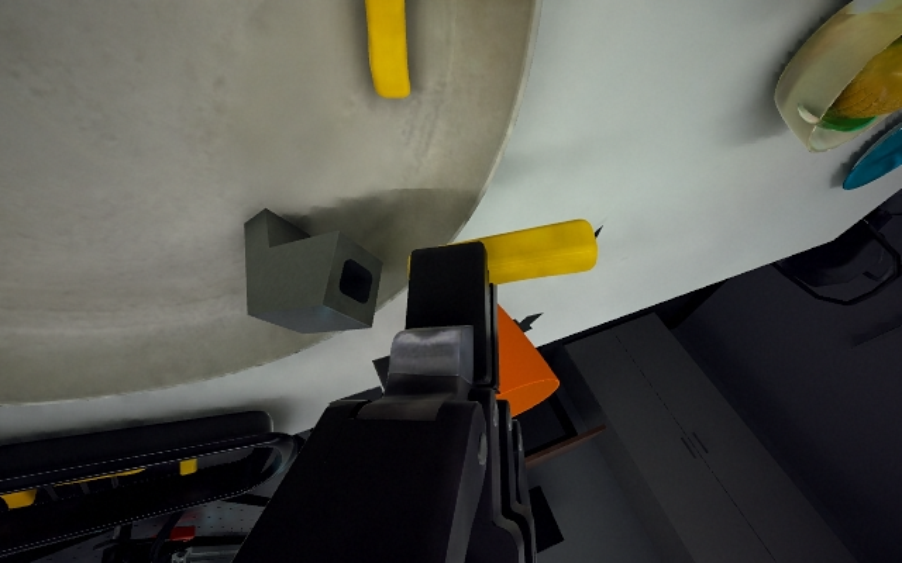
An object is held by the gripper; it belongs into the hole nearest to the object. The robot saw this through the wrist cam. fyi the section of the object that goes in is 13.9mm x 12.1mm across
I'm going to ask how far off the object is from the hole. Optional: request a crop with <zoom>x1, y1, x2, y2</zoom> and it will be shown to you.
<zoom>250, 160, 570, 480</zoom>
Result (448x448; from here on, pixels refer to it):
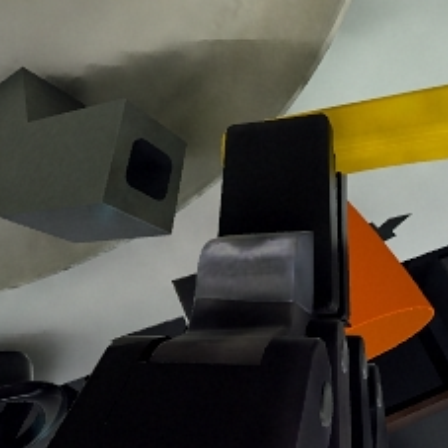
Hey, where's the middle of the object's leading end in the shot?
(227, 160)
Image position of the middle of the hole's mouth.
(150, 170)
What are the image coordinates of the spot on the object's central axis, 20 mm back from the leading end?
(315, 145)
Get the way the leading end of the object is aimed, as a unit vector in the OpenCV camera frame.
[-0.96, 0.15, 0.24]
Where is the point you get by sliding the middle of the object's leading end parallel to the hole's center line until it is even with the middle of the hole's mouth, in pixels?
(151, 172)
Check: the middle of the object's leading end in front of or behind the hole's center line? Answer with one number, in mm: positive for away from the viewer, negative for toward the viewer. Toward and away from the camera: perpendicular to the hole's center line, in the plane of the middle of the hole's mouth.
0.1
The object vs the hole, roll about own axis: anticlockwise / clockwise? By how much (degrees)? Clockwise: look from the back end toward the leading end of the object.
0°
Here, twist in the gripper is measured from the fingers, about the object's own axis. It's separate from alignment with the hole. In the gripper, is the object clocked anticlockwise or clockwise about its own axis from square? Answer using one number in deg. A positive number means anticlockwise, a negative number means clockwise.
-1
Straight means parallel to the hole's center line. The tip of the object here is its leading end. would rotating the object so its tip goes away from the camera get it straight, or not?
yes
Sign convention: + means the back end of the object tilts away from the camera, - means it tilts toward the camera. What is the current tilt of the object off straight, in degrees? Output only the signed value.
+12
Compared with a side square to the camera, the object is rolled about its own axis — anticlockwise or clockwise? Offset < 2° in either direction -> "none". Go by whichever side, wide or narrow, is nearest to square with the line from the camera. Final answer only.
clockwise
